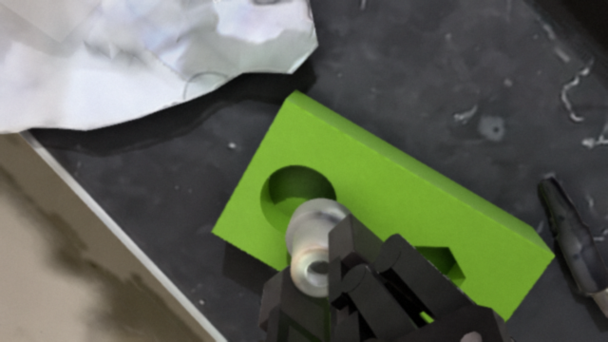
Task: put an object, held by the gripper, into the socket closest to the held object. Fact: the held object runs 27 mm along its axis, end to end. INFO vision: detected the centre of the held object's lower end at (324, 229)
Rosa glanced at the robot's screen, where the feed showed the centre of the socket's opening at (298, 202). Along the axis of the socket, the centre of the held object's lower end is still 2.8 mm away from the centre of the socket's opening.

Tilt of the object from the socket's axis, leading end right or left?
right
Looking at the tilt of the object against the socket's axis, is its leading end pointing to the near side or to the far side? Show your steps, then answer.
If it were straight, the object would be seen about 19° from end-on
It's seen about 27° from end-on
Its rear end leans 27 - 19 = 8° to the far side, so its leading end points to the near side
=> near side
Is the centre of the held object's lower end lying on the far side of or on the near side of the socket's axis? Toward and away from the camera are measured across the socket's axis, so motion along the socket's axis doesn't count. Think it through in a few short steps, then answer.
Leading end at (324, 229), socket at (298, 202)
Gap along the axis ≈ 2.8 mm
Pushed straight in, it lands at (324, 226)
Its miss has a component of 15.5 px to the far side
Scale that way ≈ 3.19 px/mm
Offset = 15.5 / 3.19 = 4.9 mm
=> far side
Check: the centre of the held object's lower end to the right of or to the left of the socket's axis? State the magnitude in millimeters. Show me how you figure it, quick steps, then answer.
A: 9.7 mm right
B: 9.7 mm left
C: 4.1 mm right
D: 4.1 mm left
Leading end at (324, 229), socket at (298, 202)
Gap along the axis ≈ 2.8 mm
Pushed straight in, it lands at (324, 226)
Its miss has a component of 32.5 px right
Scale that way ≈ 3.35 px/mm
Offset = 32.5 / 3.35 = 9.7 mm
=> A
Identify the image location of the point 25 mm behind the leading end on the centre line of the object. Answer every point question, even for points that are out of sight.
(310, 271)
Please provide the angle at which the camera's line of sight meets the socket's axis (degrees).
17 degrees
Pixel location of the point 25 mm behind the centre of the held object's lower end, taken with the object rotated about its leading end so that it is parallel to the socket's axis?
(317, 260)
